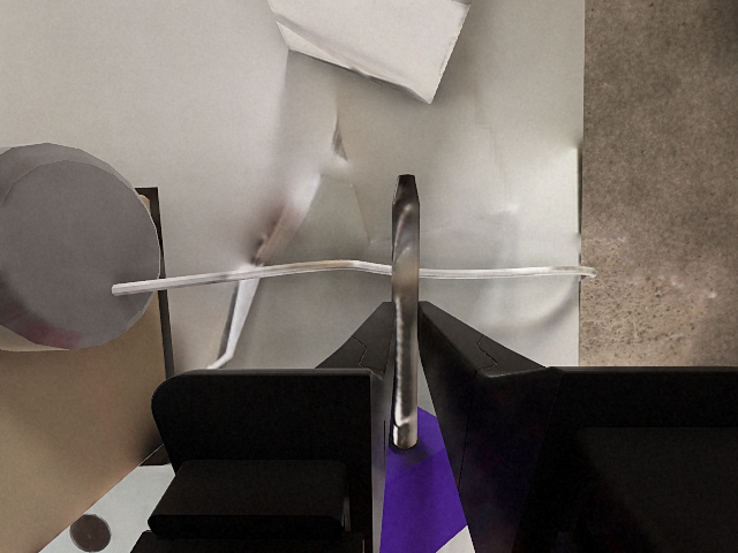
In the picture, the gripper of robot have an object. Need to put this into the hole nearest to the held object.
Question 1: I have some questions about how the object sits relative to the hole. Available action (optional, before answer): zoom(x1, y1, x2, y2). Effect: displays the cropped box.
zoom(310, 330, 490, 510)
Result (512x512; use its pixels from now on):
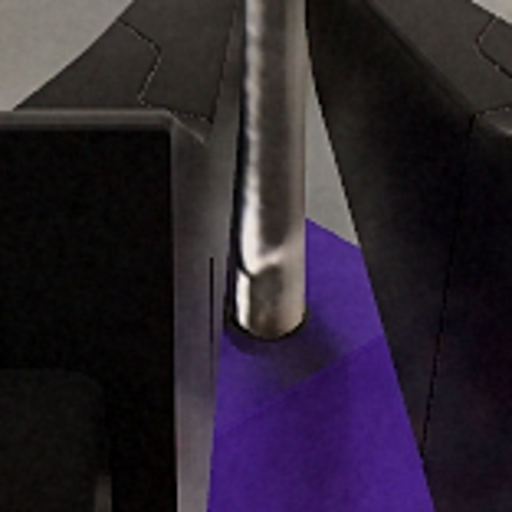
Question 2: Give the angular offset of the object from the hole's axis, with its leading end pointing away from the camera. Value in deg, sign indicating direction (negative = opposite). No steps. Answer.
+1.9
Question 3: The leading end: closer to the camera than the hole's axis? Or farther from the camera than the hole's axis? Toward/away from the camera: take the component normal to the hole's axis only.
closer
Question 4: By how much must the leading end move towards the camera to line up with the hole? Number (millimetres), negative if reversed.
-6.3
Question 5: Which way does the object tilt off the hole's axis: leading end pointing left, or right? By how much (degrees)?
1.3° left
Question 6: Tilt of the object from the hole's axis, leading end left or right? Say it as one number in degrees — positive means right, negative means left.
-1.3
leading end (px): [266, 323]
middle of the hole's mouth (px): [264, 311]
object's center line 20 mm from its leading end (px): [267, 185]
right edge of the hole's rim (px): [303, 313]
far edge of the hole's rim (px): [264, 289]
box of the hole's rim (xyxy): [227, 289, 302, 335]
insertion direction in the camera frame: [0.02, 1.00, 0.08]
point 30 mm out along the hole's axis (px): [261, 110]
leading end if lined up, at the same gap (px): [264, 295]
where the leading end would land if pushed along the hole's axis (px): [266, 340]
